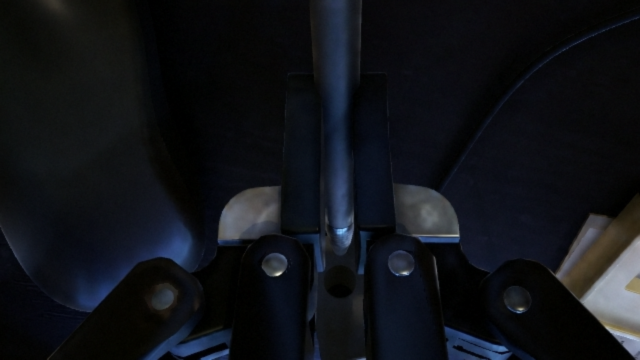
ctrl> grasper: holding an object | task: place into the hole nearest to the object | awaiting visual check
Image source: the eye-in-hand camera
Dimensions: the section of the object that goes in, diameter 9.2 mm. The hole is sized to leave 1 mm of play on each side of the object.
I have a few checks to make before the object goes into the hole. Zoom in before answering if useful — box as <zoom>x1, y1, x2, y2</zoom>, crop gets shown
<zoom>280, 190, 400, 310</zoom>
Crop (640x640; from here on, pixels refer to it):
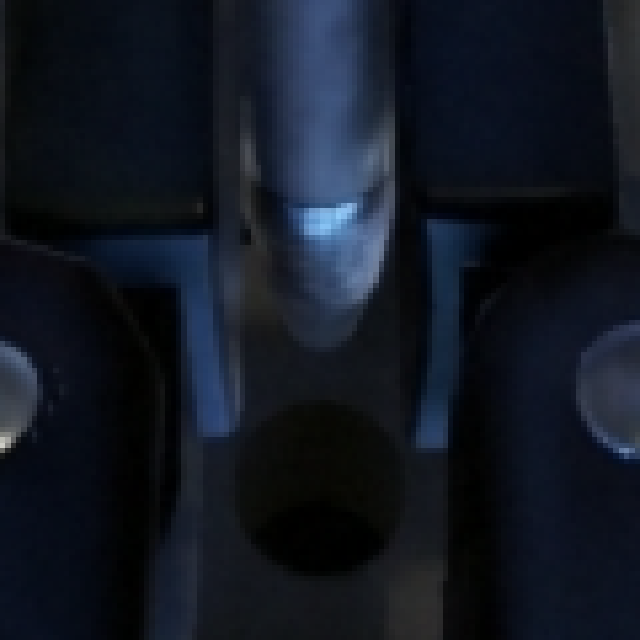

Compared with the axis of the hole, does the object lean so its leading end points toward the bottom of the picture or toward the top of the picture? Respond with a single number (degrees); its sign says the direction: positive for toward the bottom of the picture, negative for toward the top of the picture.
12

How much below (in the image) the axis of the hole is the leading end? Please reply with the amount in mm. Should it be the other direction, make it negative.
-4.7

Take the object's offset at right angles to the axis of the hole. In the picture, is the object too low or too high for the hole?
It's too high in the picture.
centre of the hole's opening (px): (320, 487)
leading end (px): (321, 318)
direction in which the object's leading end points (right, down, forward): [0.04, 0.55, 0.83]

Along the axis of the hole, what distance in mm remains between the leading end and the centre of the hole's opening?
Unclear from nearly end-on: about 10 to 32 mm. A side view would help.
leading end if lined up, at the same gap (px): (323, 399)
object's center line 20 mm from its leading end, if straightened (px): (324, 219)
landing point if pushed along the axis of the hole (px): (318, 414)
